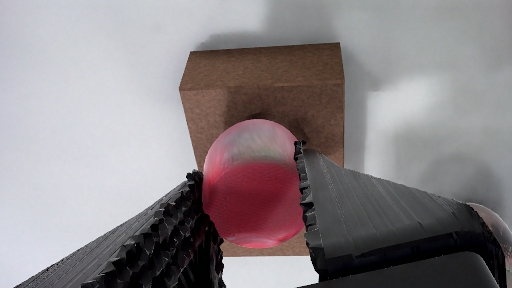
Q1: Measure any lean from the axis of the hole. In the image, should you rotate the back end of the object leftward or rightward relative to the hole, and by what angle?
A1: Leftward, 8°
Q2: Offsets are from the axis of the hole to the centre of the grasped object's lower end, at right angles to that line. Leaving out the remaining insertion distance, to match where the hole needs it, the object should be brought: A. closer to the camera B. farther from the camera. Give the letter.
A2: B
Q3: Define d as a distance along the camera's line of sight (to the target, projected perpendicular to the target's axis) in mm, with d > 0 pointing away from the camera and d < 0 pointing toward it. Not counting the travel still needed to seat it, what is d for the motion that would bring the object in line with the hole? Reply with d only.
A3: 8.9
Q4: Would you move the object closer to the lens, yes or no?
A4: No
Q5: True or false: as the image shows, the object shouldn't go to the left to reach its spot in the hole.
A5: True
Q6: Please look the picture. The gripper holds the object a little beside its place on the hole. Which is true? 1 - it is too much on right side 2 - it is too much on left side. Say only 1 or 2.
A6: 2
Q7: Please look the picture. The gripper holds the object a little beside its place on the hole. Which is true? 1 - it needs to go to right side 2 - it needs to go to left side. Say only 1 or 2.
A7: 1
